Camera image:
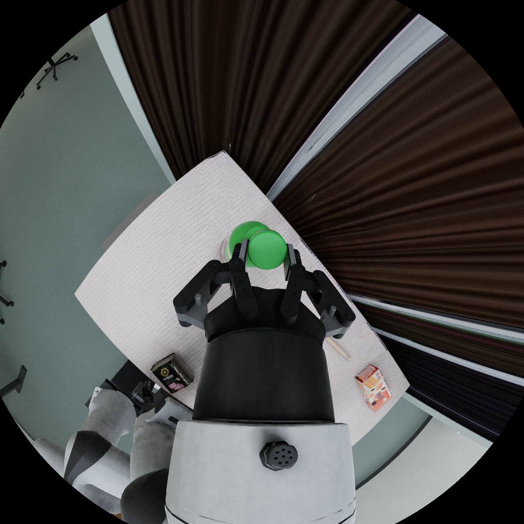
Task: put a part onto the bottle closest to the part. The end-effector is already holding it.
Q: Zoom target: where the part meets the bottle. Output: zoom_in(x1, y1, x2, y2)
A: zoom_in(200, 200, 300, 300)
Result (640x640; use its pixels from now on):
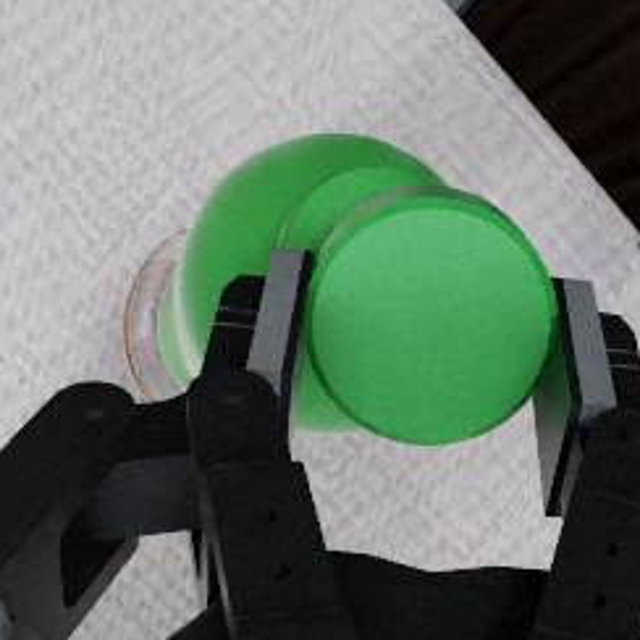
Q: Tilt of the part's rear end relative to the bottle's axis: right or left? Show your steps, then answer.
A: Leading end at (427, 303)
10 mm back along its center line: (429, 316)
If it were straight, that would be at (441, 299)
The difference has a component of 11.2 px left
At about 6.04 px/mm, that's 11.2 / 6.04 = 1.9 mm
Its rear end leans asin(1.9 / 10) = 11° that way, so its leading end points right
Final answer: Left
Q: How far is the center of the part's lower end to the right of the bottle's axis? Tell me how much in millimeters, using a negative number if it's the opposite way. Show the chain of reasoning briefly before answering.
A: Leading end at (427, 303), bottle at (379, 259)
Gap along the axis ≈ 10.0 mm
Pushed straight on, it lands at (413, 306)
Its miss has a component of 34.3 px right
Scale that way ≈ 5.58 px/mm
Offset = 34.3 / 5.58 = 6.1 mm
Final answer: 6.1
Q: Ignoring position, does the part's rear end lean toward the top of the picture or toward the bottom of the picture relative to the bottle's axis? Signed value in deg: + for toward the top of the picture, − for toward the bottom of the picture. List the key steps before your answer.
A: Leading end at (427, 303)
10 mm back along its center line: (429, 316)
If it were straight, that would be at (441, 299)
The difference has a component of 16.8 px toward the bottom of the picture
At about 6.21 px/mm, that's 16.8 / 6.21 = 2.7 mm
Its rear end leans asin(2.7 / 10) = 16° that way, so its leading end points toward the top of the picture
Final answer: -16
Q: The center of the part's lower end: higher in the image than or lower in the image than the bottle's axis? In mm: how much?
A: Lower, 8.3 mm
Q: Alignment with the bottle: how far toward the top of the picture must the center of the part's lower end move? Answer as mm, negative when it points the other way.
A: 8.3
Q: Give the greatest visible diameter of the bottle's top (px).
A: 189 px
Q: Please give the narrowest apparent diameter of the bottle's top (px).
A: 181 px
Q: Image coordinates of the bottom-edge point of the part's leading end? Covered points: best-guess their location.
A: (425, 416)
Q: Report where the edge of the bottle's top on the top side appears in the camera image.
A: (379, 165)
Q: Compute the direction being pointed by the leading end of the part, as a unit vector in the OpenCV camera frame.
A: [-0.02, -0.28, 0.96]
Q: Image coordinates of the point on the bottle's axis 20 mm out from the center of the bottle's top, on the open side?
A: (404, 247)
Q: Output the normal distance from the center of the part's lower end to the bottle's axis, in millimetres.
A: 10.3 mm
